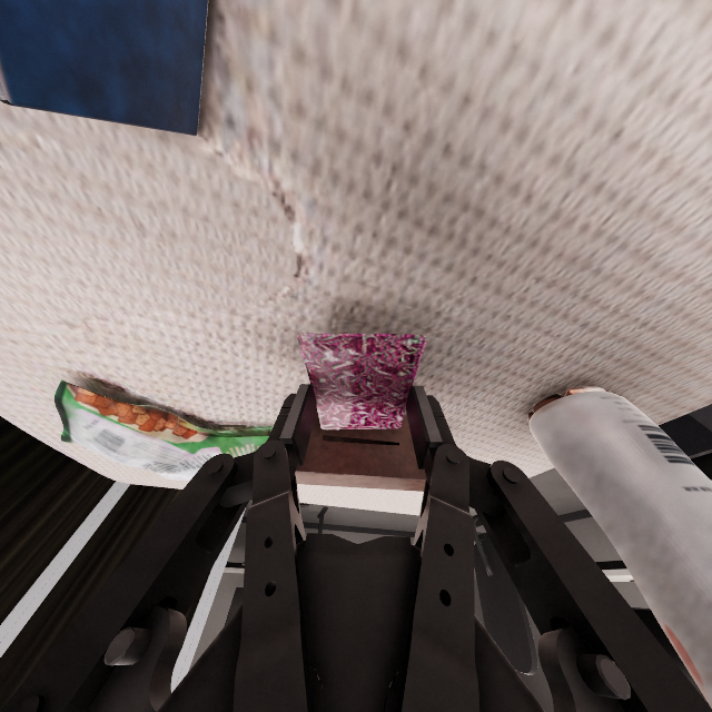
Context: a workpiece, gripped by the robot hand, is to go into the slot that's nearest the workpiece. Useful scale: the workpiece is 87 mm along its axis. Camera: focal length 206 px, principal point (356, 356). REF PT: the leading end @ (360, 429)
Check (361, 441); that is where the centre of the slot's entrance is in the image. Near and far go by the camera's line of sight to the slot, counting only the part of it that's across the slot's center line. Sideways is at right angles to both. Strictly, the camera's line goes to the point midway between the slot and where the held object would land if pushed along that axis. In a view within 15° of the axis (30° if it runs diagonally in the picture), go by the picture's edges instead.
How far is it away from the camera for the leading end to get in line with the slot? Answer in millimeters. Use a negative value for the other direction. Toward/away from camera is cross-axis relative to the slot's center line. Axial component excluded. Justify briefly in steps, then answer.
Leading end at (360, 429), slot at (361, 441)
Gap along the axis ≈ 13.7 mm
Pushed straight in, it lands at (357, 437)
Its miss has a component of 1.2 px farther from the camera
Scale that way ≈ 1.23 px/mm
Offset = 1.2 / 1.23 = 1.0 mm
=> -1.0
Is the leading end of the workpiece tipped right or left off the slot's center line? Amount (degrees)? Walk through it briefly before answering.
Leading end at (360, 429)
50 mm back along its center line: (361, 386)
If it were straight, that would be at (379, 384)
The difference has a component of 15.5 px left
At about 1.8 px/mm, that's 15.5 / 1.8 = 8.6 mm
Its tail end leans asin(8.6 / 50) = 10° that way, so its leading end points right
=> Right, 10°
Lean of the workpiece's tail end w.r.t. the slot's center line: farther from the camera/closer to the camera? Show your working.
Leading end at (360, 429)
50 mm back along its center line: (361, 386)
If it were straight, that would be at (379, 384)
The difference has a component of 7.8 px closer to the camera
At about 1.33 px/mm, that's 7.8 / 1.33 = 5.9 mm
Its tail end leans asin(5.9 / 50) = 7° that way, so its leading end points farther from the camera
=> Closer
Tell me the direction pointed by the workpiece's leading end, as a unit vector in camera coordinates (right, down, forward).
[0.02, 0.72, 0.70]
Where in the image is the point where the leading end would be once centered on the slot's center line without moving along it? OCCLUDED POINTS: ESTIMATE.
(365, 432)
